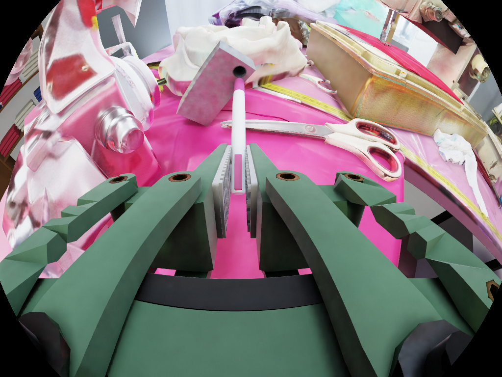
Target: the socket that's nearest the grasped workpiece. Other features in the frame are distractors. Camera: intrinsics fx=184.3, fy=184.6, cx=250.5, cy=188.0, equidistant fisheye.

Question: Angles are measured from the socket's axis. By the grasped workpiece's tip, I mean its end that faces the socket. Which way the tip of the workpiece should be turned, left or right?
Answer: It should be turned to the left.
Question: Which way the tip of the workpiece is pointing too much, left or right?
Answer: It points too much to the right.
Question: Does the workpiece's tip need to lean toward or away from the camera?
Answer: It needs to lean away from the camera.
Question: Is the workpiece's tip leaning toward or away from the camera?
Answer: It's leaning toward the camera.
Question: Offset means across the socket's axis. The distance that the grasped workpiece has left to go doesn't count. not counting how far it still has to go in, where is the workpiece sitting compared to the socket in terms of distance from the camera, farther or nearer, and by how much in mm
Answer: farther, 7 mm
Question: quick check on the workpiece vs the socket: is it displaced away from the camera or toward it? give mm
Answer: away from the camera, 7 mm
